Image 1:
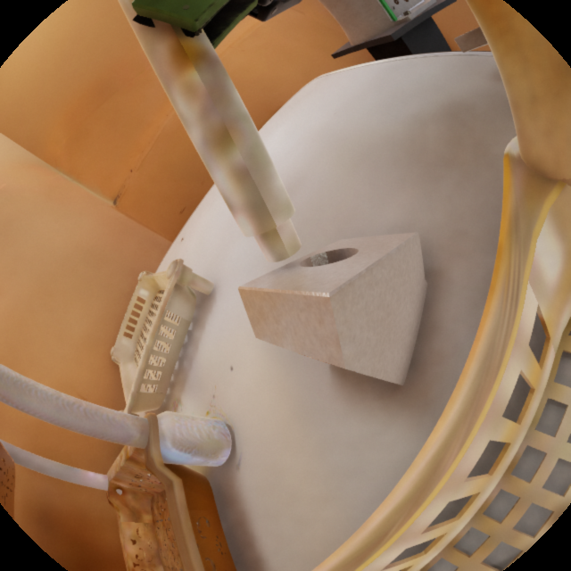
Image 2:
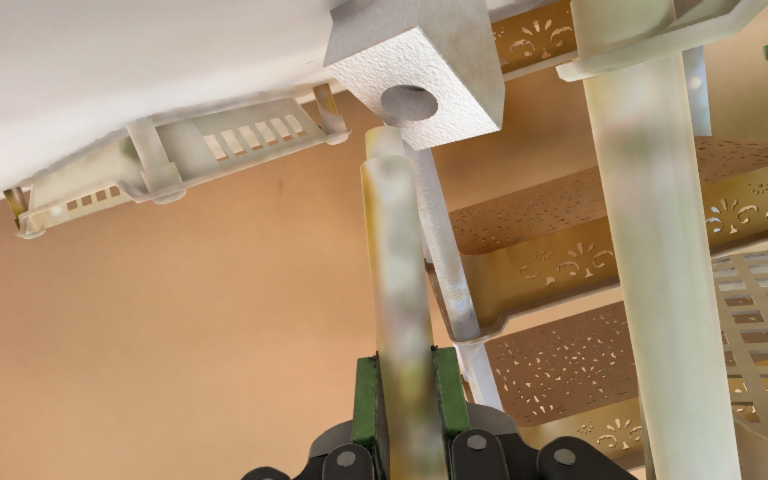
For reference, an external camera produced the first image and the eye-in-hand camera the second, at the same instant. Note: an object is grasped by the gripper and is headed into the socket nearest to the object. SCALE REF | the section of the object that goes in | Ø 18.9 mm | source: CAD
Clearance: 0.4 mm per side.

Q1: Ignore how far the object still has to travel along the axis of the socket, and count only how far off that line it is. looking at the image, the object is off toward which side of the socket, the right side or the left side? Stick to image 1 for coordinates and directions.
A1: the left side

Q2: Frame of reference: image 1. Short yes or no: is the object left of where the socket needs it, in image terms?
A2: Yes

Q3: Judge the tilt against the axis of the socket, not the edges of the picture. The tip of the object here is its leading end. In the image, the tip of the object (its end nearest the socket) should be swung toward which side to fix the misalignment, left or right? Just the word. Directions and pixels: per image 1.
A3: left

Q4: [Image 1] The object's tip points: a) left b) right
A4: b

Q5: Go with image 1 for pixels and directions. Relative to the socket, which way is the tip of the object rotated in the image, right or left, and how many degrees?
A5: Right, 8.1 degrees

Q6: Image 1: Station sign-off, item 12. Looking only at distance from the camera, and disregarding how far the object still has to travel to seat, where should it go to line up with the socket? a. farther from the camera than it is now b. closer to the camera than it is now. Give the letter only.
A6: b

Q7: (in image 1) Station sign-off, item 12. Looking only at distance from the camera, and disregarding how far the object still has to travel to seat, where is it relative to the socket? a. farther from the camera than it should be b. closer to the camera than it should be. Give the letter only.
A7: a

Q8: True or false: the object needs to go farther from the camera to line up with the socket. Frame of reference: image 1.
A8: False

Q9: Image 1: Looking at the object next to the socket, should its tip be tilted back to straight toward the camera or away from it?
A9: Its tip should be tilted back toward the camera.

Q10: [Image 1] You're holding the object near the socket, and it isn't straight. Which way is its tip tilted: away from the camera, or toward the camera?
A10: away

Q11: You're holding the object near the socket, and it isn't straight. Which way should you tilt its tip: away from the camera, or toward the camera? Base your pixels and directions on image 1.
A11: toward
